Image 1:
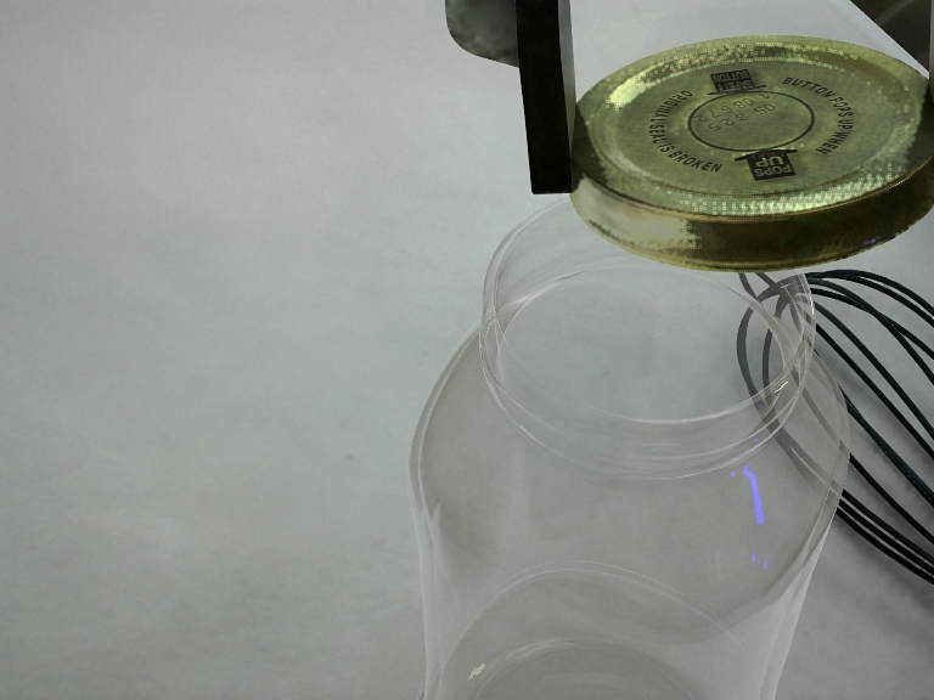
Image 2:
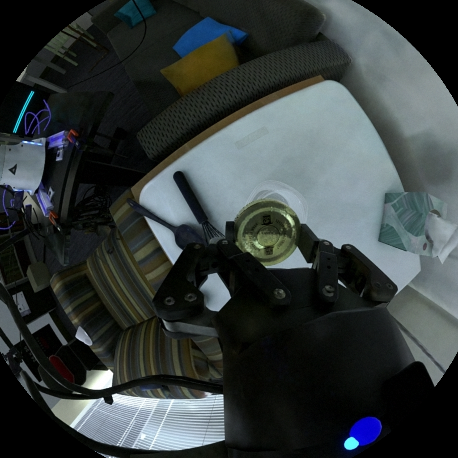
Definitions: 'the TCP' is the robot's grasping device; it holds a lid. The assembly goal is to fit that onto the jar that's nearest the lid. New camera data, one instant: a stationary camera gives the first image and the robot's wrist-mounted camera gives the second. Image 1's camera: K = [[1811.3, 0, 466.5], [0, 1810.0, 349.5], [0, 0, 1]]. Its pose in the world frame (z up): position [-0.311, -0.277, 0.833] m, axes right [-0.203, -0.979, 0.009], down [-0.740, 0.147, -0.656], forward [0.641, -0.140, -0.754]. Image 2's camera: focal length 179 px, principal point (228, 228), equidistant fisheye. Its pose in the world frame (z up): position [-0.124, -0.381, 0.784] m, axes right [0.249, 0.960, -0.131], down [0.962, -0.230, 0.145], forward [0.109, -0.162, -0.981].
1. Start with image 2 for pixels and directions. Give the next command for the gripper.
Tilt the lid's back end 8° to the left and 13° toward the top of the picture, pivoting on its leading end. Shift the lid 17.0 mm to the right and 12.9 mm toward the top of the picture. Then push it straight on.
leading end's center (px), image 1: (754, 171)
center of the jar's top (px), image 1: (649, 295)
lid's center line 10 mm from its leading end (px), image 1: (752, 121)
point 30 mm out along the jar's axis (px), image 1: (664, 173)
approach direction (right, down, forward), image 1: [-0.01, 0.66, 0.75]
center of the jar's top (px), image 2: (280, 217)
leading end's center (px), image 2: (265, 231)
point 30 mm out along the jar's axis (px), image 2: (285, 219)
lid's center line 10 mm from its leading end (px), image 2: (267, 236)
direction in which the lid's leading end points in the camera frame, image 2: [-0.01, -0.37, 0.93]
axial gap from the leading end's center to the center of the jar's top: 19.1 mm
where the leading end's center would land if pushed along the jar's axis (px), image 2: (264, 228)
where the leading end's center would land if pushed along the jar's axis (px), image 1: (741, 247)
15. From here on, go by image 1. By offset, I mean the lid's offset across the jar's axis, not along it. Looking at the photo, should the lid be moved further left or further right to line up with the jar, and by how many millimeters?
Further left, 15.0 mm
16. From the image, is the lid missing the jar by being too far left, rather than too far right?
No
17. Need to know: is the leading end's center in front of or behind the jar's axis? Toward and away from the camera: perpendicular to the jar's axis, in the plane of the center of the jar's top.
behind
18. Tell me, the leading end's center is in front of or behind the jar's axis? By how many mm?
15.2 mm behind
